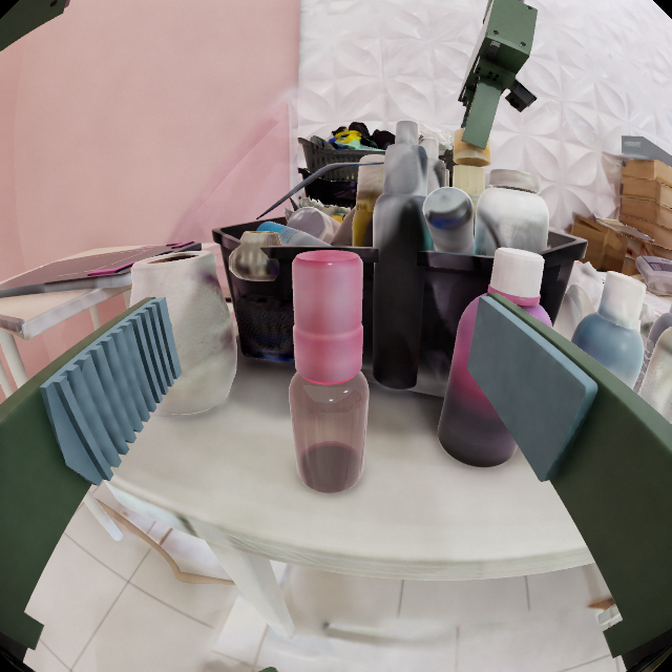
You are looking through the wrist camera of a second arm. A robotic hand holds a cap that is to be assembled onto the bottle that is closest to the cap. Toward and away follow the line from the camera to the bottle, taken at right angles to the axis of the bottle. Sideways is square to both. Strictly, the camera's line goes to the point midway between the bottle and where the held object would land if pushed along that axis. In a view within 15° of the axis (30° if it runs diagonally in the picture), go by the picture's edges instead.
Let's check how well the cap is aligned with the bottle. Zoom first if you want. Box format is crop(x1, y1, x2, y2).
crop(410, 100, 520, 210)
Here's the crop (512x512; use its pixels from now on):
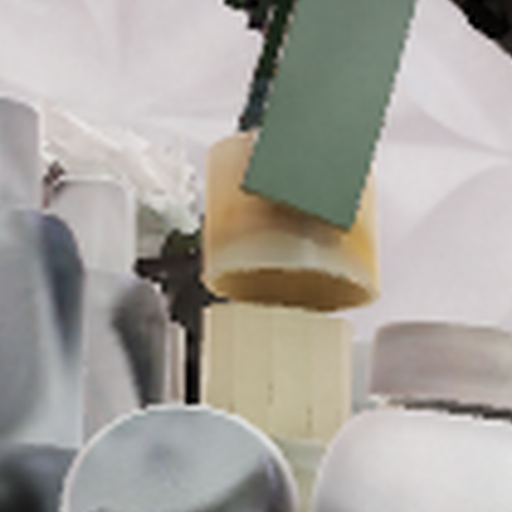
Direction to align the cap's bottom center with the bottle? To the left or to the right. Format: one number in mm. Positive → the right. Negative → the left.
-2.8
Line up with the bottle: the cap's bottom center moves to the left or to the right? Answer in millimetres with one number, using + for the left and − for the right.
2.8
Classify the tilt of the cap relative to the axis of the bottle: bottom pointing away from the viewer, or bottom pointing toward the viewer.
Toward
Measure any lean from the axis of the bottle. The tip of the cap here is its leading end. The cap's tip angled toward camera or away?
toward
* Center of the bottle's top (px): [278, 315]
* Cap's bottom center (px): [291, 290]
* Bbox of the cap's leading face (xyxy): [202, 265, 379, 313]
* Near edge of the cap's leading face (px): [292, 266]
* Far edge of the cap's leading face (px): [291, 312]
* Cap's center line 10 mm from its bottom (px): [291, 248]
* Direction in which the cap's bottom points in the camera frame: [-0.03, 0.95, 0.30]
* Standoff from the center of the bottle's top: 5.4 mm
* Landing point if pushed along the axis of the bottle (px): [291, 313]
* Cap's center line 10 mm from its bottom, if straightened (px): [292, 247]
